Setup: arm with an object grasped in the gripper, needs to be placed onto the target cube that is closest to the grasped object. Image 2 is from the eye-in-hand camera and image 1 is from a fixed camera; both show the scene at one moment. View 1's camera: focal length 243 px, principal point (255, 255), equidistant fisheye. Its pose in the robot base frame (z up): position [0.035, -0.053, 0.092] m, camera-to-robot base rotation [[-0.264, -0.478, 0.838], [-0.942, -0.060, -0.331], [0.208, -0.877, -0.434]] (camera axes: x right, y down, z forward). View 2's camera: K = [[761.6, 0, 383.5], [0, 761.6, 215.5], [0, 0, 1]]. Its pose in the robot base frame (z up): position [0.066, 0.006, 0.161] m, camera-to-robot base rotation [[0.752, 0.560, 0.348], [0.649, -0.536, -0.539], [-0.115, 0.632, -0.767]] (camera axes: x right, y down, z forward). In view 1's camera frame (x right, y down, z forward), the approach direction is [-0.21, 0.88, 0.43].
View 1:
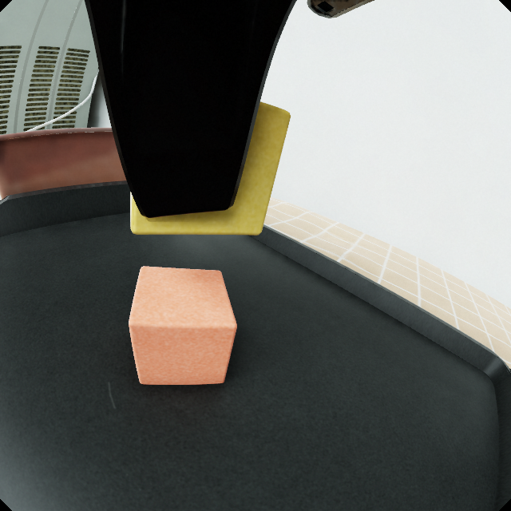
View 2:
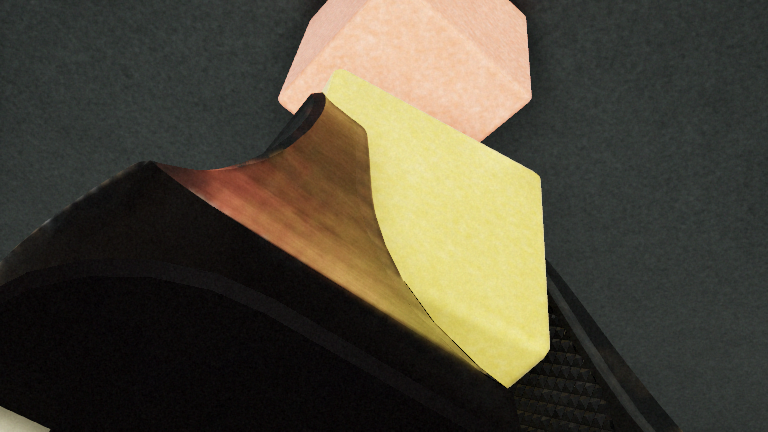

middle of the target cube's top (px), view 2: (401, 102)
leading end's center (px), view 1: (186, 213)
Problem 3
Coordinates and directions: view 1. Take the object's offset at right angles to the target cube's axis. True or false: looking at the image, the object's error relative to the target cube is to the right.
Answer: False
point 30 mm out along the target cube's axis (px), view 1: (189, 211)
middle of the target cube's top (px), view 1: (182, 291)
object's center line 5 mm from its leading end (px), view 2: (383, 217)
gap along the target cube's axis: 29.1 mm
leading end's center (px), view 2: (387, 196)
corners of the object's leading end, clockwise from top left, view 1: (130, 196), (220, 200), (262, 237), (130, 236)
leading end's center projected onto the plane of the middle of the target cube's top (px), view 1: (180, 290)
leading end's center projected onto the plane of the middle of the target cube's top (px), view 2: (404, 101)
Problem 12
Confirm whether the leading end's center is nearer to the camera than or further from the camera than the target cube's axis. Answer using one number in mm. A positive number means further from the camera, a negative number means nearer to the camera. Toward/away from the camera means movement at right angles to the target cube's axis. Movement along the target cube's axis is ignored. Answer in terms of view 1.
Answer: 0.3
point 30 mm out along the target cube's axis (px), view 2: (382, 201)
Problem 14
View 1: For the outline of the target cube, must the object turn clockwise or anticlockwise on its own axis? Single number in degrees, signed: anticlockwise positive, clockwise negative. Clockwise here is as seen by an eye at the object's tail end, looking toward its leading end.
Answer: -12
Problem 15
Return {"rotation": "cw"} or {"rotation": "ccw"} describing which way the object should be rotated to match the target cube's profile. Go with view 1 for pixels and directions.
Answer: {"rotation": "cw"}
